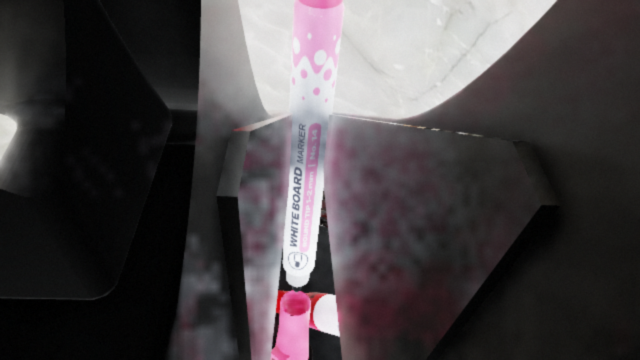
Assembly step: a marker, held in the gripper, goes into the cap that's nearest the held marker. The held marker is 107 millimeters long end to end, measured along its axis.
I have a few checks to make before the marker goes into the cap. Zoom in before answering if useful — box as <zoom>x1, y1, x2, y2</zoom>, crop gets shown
<zoom>240, 230, 360, 350</zoom>
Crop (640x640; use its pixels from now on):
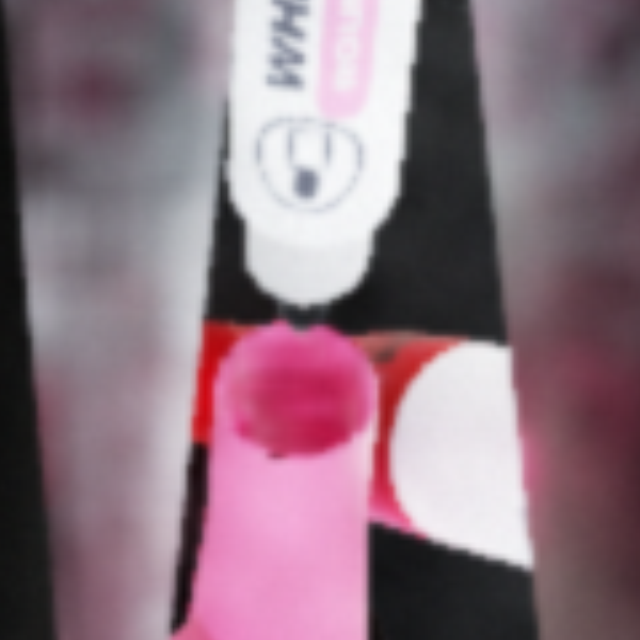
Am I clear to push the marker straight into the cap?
Yes. It's lined up and straight, so push it straight in.
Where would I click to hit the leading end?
(300, 327)
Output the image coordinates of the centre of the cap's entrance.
(297, 389)
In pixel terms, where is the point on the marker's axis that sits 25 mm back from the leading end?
(321, 70)
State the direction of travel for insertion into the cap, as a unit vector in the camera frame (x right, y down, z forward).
[-0.08, 0.73, 0.68]
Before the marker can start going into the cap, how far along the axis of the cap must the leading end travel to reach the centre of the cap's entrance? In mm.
6.9 mm
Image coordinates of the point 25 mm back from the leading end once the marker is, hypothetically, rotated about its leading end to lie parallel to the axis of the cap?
(321, 71)
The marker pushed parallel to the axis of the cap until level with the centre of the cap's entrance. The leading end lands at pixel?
(296, 388)
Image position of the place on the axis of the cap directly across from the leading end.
(301, 328)
